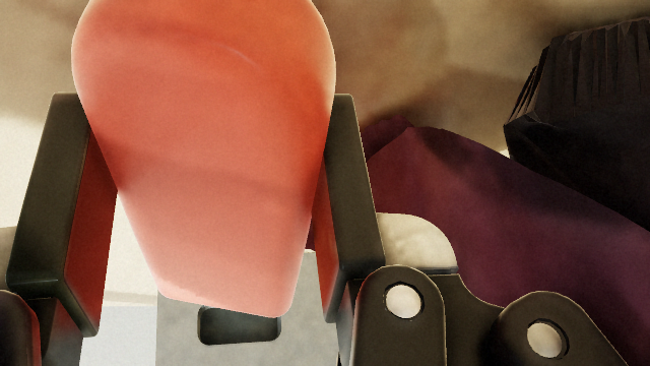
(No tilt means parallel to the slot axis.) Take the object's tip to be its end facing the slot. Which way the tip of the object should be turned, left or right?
It should be turned to the left.

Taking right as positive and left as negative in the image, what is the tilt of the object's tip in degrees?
2°

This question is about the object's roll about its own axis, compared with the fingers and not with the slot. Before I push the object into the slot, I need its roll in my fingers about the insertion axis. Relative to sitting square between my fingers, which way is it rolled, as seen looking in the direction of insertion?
Clockwise

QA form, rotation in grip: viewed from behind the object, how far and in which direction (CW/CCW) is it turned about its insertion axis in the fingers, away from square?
14° CW

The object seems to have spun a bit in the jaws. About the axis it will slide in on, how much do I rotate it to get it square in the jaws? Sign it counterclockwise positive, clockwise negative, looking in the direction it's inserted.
14°

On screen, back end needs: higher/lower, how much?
Lower, 9°

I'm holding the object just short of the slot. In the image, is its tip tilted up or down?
Down

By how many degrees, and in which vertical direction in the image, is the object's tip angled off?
9° down

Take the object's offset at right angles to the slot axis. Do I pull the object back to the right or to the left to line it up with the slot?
right

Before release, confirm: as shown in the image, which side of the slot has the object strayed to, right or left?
Left

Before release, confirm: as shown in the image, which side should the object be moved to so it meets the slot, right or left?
Right

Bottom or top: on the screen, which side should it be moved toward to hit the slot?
bottom

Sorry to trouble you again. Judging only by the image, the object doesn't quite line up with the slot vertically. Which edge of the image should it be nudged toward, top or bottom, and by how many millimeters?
Bottom, 2.7 mm

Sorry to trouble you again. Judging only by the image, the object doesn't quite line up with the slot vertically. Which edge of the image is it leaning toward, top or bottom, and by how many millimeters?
Top, 2.7 mm

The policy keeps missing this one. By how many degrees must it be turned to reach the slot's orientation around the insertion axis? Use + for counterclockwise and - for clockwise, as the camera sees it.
14°

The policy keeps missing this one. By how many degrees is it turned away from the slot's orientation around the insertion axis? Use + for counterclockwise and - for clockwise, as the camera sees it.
-14°

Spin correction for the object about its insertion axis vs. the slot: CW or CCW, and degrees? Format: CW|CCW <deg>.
CCW 14
